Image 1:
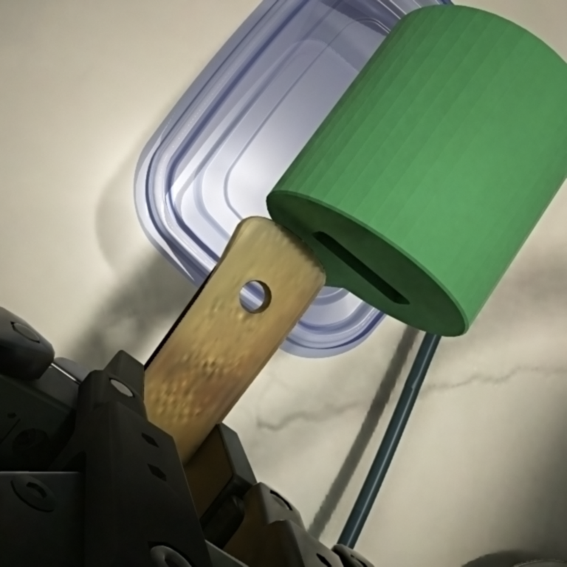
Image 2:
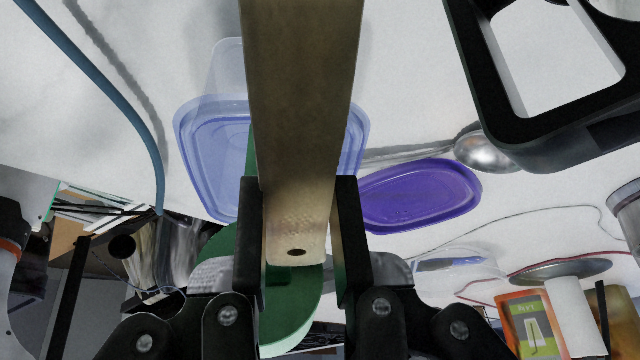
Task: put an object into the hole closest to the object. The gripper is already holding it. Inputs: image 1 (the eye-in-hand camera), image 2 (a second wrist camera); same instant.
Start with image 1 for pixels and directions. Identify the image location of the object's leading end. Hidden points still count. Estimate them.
[295, 235]
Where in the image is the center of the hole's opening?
[361, 268]
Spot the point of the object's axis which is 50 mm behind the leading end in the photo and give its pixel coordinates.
[177, 395]
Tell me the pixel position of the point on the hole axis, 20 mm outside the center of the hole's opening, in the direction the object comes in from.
[316, 332]
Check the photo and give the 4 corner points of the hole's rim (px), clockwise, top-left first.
[309, 233], [323, 230], [414, 304], [394, 303]
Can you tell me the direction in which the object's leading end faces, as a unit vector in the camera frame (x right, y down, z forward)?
[0.59, -0.80, 0.13]
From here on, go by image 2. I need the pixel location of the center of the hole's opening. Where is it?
[258, 275]
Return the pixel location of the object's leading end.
[296, 260]
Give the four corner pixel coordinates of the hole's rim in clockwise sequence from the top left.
[225, 265], [291, 262], [292, 285], [224, 289]
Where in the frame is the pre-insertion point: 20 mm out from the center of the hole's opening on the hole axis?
[255, 262]
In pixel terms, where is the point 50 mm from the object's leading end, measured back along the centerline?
[298, 211]
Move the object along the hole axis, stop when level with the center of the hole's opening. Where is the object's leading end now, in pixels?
[296, 261]
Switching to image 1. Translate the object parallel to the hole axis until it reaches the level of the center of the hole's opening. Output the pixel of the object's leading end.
[301, 227]
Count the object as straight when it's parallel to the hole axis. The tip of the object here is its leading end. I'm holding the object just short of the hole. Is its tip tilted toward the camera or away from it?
Toward the camera.
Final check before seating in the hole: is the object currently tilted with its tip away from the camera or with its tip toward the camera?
It is tilted with its tip 2.5° toward the camera.
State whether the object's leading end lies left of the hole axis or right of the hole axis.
Left
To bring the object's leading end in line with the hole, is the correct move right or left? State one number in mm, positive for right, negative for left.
18.7
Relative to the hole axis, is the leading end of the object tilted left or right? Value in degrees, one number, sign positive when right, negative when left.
0.5
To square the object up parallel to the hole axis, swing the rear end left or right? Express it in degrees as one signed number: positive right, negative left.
0.5
